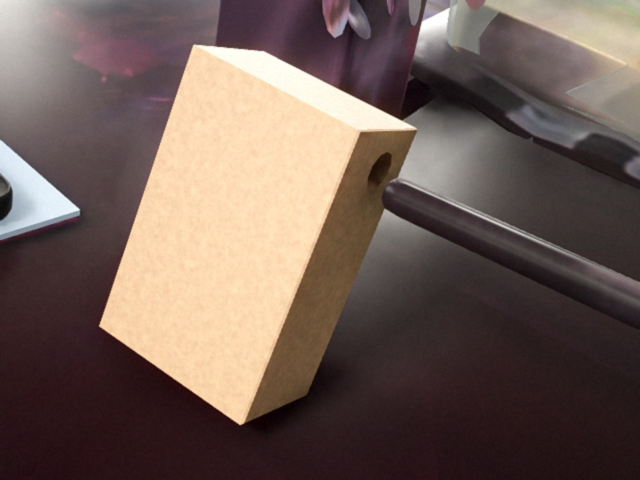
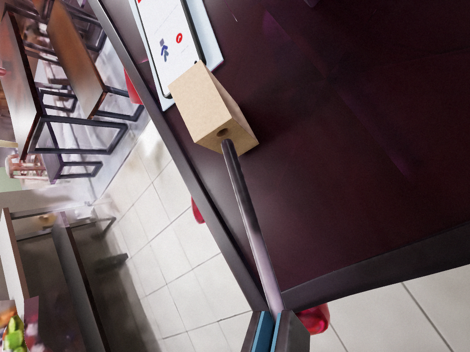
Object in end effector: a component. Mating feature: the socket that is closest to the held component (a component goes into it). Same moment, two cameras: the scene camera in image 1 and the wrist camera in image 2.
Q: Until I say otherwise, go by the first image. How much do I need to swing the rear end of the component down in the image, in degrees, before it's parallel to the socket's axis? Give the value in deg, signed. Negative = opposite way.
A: 3.3
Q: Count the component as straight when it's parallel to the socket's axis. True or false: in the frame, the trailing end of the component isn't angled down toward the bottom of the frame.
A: True
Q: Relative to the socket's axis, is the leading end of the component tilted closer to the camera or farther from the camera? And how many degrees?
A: farther, 9.6°
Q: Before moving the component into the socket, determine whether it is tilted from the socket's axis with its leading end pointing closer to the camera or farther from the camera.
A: farther
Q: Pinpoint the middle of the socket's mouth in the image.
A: x=379, y=171
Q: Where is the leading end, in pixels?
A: x=390, y=192
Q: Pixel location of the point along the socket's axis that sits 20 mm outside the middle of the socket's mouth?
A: x=451, y=209
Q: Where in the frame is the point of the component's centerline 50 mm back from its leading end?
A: x=579, y=279
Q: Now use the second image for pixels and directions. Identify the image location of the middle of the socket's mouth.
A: x=222, y=132
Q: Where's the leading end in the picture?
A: x=226, y=141
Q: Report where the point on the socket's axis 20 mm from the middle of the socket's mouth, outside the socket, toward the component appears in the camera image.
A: x=235, y=157
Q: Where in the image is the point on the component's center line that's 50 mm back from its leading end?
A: x=247, y=209
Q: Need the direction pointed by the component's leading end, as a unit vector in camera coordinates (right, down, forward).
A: [-0.28, -0.92, 0.27]
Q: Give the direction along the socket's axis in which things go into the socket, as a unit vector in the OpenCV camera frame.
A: [-0.44, -0.87, 0.22]
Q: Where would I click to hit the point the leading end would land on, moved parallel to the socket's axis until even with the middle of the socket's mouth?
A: x=222, y=134
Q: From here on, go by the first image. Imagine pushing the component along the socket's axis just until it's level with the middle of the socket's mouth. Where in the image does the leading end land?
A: x=372, y=182
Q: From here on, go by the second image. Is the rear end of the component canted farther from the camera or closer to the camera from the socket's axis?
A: closer
